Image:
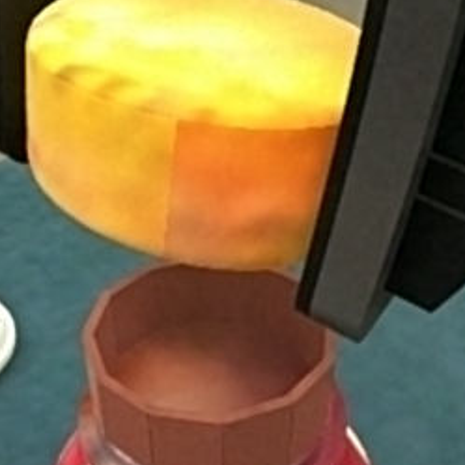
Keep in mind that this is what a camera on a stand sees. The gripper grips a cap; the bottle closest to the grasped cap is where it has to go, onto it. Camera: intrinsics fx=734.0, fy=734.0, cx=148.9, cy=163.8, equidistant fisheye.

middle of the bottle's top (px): (210, 326)
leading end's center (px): (204, 166)
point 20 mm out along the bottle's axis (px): (204, 192)
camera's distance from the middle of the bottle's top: 9.5 cm
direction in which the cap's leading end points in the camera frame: [-0.07, 0.84, 0.53]
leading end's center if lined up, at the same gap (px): (203, 168)
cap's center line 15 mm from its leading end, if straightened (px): (197, 39)
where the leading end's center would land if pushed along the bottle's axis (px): (210, 324)
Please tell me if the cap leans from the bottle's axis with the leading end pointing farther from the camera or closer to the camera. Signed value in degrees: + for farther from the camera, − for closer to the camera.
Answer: 4
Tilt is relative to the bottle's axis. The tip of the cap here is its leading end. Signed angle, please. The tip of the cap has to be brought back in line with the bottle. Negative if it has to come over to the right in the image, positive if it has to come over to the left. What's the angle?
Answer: -9°
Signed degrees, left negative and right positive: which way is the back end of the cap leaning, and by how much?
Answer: +9°
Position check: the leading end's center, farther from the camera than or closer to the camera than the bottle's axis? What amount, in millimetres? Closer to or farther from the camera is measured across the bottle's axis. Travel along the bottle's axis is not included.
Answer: 0 mm
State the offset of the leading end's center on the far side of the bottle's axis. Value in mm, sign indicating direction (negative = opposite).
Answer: 0
